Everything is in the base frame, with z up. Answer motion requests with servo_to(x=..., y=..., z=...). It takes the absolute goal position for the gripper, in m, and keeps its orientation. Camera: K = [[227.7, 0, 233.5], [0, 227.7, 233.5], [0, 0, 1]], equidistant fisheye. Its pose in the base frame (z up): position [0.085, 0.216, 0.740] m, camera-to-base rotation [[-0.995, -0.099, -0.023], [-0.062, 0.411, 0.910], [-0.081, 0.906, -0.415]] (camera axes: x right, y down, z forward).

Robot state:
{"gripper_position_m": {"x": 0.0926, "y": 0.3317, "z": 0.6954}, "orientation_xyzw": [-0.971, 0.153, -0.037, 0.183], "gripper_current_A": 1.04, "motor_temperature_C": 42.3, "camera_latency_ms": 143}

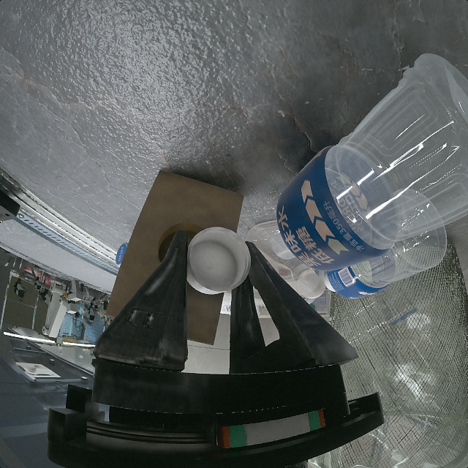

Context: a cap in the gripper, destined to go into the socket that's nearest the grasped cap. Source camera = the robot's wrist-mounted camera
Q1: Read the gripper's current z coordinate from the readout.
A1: 0.6954 m
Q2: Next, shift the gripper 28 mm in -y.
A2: servo_to(x=0.0926, y=0.3037, z=0.6954)
